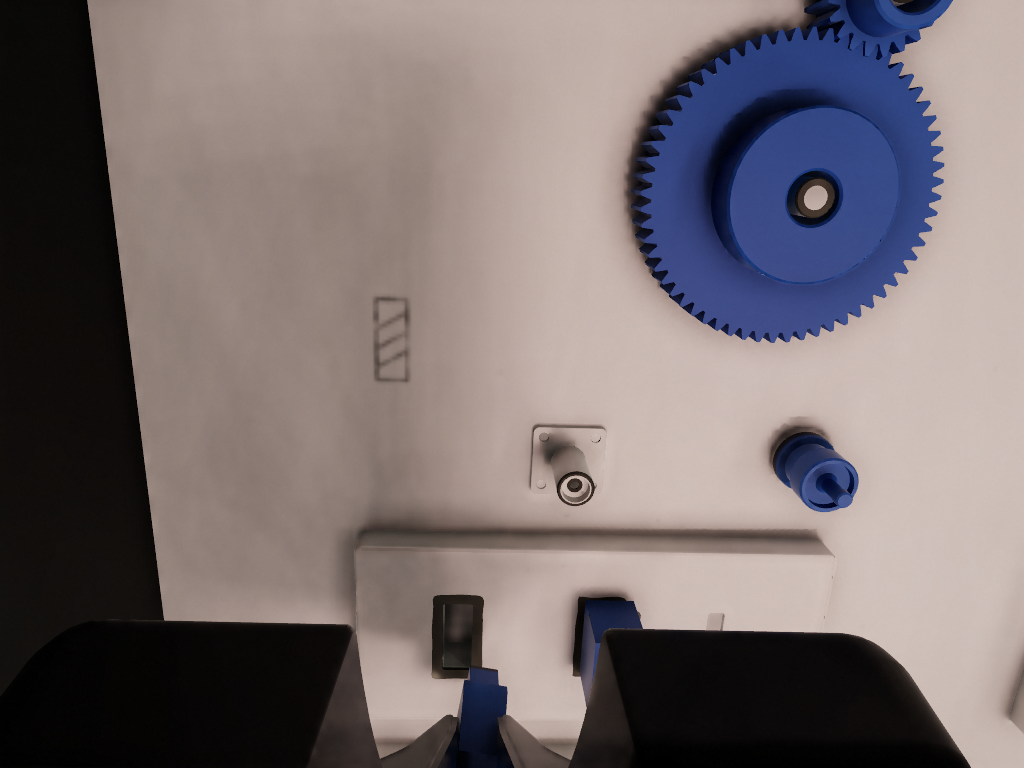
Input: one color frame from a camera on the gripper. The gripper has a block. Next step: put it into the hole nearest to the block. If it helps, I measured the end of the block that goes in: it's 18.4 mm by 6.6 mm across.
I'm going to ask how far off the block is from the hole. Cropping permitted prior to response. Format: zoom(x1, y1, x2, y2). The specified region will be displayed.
zoom(310, 468, 610, 768)
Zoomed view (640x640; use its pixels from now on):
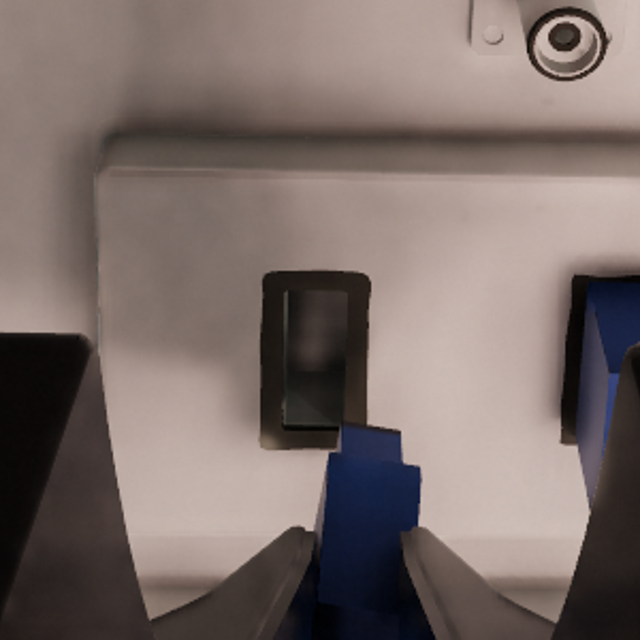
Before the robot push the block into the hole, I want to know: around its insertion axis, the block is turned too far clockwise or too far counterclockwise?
Too far clockwise
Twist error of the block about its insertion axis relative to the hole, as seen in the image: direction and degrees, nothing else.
clockwise 9.3°
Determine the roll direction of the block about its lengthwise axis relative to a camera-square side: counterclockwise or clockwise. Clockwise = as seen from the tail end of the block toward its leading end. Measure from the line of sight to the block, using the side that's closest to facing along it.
Clockwise
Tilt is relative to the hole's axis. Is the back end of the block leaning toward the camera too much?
Yes
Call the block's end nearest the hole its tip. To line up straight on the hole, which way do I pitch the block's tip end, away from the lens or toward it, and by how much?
Toward the lens, 12.5°
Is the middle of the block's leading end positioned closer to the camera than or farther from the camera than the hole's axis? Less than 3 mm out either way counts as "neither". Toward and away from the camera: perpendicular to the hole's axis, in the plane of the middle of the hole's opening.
Farther
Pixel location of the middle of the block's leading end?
[355, 505]
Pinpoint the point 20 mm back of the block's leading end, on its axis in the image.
[353, 618]
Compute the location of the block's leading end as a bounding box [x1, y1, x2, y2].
[309, 420, 401, 590]
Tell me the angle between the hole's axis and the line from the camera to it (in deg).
37.3°
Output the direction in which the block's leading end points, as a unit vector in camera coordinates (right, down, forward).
[-0.04, -0.09, 1.00]
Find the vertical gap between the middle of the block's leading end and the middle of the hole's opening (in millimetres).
15 mm
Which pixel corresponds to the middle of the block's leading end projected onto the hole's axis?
[309, 453]
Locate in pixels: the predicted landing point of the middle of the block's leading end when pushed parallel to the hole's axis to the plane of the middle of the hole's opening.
[356, 410]
